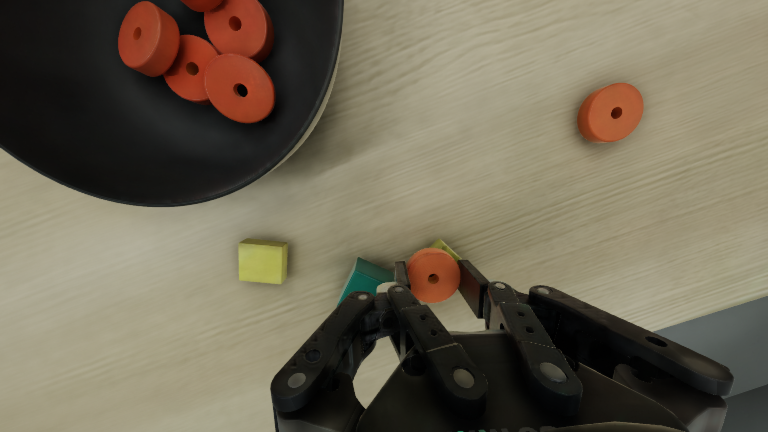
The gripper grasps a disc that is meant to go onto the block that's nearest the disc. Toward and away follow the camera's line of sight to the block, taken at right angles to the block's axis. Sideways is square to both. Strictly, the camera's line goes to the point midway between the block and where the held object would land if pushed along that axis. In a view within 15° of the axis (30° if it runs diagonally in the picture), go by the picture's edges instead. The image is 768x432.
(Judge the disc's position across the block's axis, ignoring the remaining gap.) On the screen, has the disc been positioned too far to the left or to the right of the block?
It has been positioned too far to the left.
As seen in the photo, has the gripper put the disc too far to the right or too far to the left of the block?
It has put it too far to the left.
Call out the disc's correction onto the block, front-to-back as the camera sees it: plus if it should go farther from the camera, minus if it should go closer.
+7.6 mm
